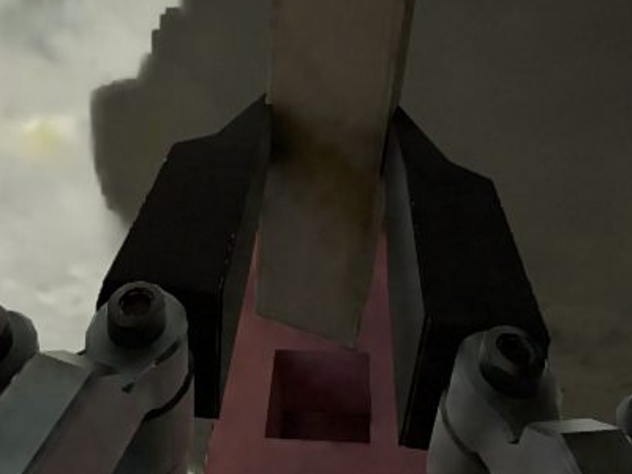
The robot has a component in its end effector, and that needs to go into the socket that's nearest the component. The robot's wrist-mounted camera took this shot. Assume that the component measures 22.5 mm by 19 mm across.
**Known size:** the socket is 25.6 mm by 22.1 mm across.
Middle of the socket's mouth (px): (320, 393)
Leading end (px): (315, 298)
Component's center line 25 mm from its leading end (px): (325, 207)
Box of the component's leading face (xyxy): [252, 256, 372, 349]
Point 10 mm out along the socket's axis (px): (318, 368)
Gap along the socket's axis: 35.3 mm
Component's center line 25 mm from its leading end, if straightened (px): (309, 216)
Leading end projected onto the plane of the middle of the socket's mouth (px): (321, 392)
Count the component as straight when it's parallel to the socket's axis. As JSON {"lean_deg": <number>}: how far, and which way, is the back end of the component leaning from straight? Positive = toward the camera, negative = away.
{"lean_deg": -7}
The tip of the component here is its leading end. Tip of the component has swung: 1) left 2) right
1
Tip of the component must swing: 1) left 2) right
2
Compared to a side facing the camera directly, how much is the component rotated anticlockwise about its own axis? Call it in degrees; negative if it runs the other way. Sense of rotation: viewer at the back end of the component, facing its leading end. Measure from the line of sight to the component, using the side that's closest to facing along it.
-12
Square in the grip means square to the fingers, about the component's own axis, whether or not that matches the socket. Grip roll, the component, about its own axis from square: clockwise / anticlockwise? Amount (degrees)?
13° clockwise
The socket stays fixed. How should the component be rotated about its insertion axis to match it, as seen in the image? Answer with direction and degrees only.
counterclockwise 14 degrees
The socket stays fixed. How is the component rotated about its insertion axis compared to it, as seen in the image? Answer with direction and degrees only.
clockwise 14 degrees
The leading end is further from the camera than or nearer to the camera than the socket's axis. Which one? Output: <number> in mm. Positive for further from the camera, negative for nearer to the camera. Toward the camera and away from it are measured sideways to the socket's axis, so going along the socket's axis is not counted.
0.1
